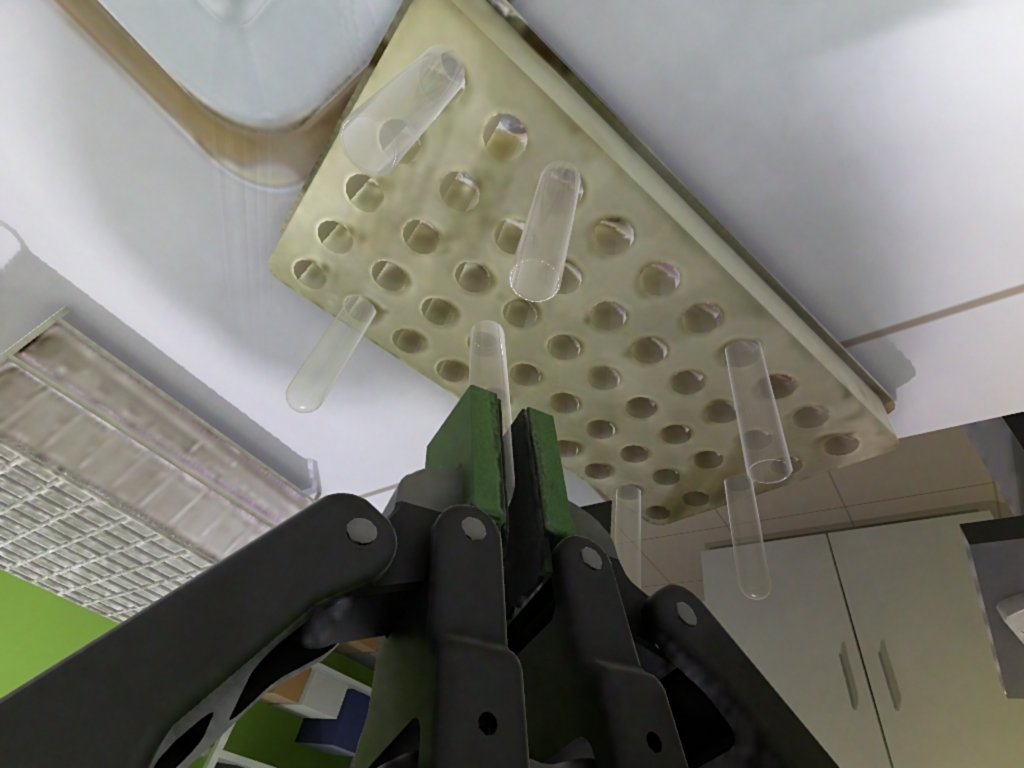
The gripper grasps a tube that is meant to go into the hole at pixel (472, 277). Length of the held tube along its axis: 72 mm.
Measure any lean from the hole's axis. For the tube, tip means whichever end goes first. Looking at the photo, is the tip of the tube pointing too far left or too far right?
It's pointing too far left.
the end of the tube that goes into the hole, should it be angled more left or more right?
right
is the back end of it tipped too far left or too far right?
right
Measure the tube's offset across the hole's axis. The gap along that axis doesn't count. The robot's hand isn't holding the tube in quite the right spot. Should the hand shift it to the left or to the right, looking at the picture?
It should shift it to the left.
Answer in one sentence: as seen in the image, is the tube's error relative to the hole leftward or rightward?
Its error is rightward.
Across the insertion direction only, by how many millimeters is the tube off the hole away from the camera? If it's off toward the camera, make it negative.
+7.7 mm
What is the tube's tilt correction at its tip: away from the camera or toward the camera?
The tip needs 12° toward the camera.
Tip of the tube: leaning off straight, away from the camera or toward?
Away
